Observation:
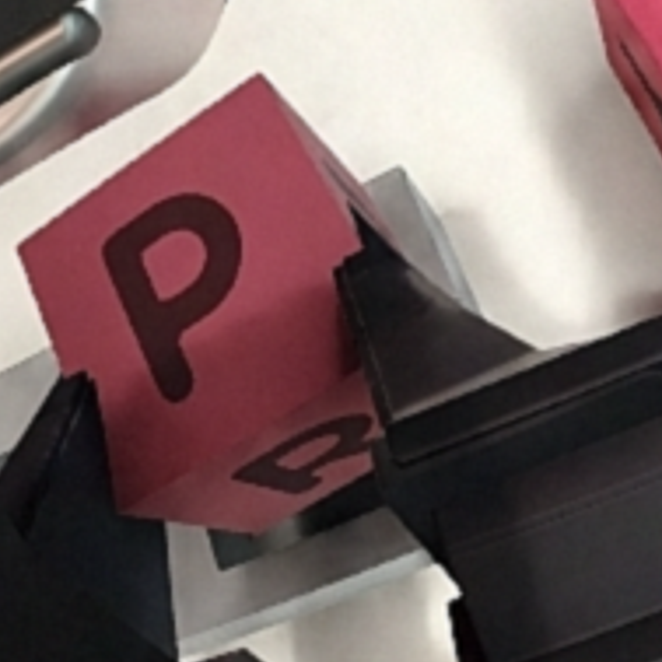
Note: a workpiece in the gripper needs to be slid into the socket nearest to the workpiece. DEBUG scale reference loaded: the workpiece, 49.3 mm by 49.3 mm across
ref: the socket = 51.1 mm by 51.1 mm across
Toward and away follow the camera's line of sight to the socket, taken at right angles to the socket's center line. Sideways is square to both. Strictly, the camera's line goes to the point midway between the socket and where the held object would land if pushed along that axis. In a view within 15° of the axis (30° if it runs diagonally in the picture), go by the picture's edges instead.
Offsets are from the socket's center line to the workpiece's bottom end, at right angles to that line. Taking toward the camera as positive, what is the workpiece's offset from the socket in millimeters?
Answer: 3.1 mm

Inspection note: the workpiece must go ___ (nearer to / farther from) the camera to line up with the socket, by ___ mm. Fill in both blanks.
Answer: Farther from, 3.1 mm

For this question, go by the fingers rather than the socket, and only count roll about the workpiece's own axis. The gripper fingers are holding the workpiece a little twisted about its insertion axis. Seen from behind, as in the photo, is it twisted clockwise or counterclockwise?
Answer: Counterclockwise

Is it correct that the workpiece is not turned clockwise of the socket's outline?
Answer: Yes

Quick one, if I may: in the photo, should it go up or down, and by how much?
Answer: Down, 10.1 mm
